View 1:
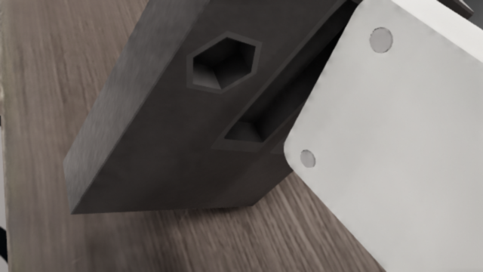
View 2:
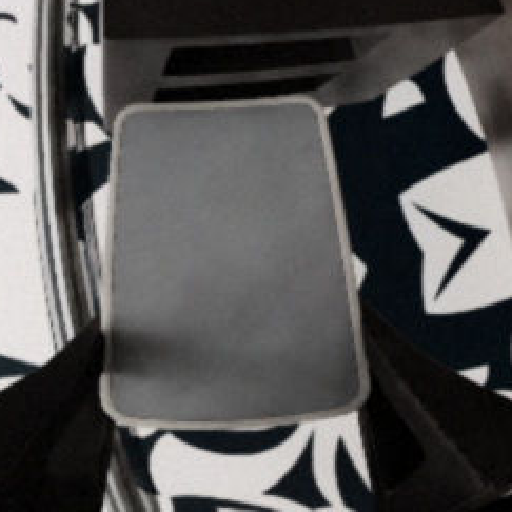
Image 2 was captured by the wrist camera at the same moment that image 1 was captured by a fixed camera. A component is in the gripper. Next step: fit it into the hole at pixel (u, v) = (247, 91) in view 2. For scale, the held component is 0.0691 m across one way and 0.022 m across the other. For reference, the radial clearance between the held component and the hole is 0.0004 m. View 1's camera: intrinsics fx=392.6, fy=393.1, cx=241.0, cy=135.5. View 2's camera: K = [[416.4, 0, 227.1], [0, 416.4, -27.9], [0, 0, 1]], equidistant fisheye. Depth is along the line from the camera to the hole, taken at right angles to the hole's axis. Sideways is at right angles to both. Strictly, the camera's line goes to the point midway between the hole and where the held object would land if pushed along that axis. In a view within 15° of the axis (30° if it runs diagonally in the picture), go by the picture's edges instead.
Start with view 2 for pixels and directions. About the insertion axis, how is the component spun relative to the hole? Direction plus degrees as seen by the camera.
CCW 15.0°

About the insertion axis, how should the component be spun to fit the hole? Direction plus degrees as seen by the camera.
CW 15.0°

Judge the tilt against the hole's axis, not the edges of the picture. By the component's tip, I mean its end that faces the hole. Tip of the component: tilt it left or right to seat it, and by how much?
Left by 5.7°

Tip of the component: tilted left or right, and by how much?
Right by 5.7°

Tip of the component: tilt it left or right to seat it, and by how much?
Left by 5.7°

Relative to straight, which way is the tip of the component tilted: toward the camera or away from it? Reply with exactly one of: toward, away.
away

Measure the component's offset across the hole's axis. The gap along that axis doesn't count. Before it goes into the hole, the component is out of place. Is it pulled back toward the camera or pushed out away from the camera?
Pulled back

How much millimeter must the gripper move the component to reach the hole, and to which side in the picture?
11.2 mm to the right

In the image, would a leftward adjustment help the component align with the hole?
No
